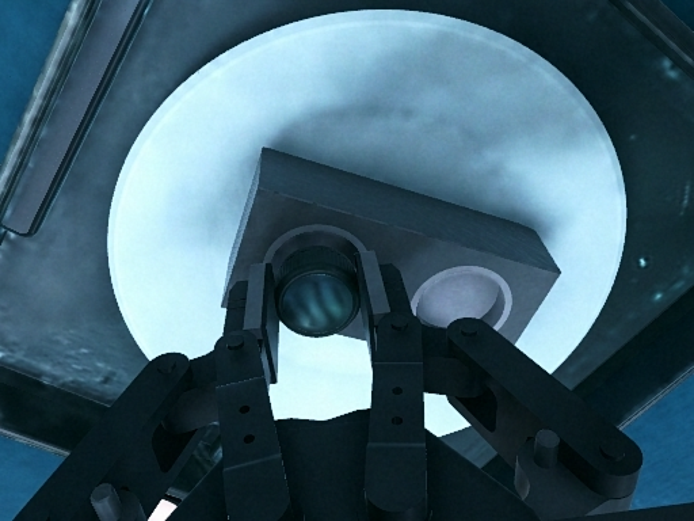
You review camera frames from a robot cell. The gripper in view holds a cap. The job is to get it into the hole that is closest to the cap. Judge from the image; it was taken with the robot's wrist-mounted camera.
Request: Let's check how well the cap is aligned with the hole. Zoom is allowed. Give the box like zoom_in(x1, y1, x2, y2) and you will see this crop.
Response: zoom_in(230, 180, 390, 340)
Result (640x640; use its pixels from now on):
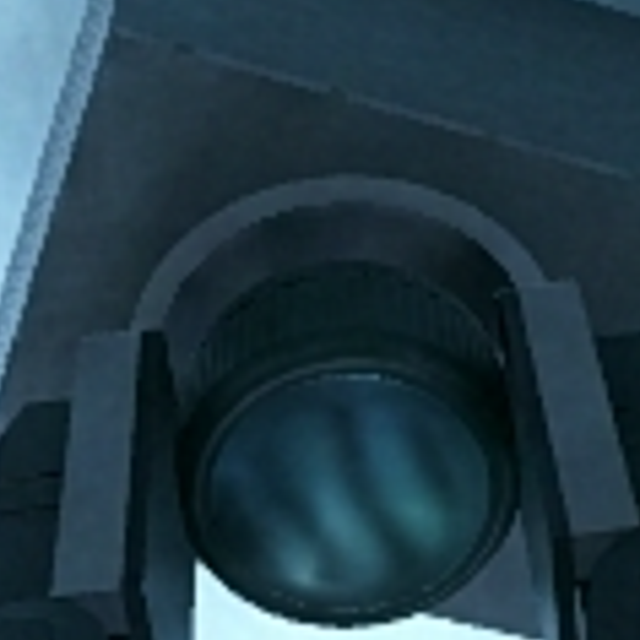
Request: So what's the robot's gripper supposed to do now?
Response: Swing the cap's rear end 5° farther from the camera, pivoting on its leading end. Then guide it straight in.
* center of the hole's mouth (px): [347, 365]
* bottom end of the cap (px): [344, 400]
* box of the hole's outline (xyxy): [156, 202, 536, 516]
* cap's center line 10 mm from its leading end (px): [348, 460]
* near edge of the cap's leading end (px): [338, 256]
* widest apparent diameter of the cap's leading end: 323 px
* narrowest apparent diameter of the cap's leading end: 278 px
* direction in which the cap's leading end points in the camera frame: [-0.08, -0.48, 0.88]
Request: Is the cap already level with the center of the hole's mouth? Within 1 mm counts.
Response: no
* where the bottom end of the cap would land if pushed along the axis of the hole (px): [342, 366]
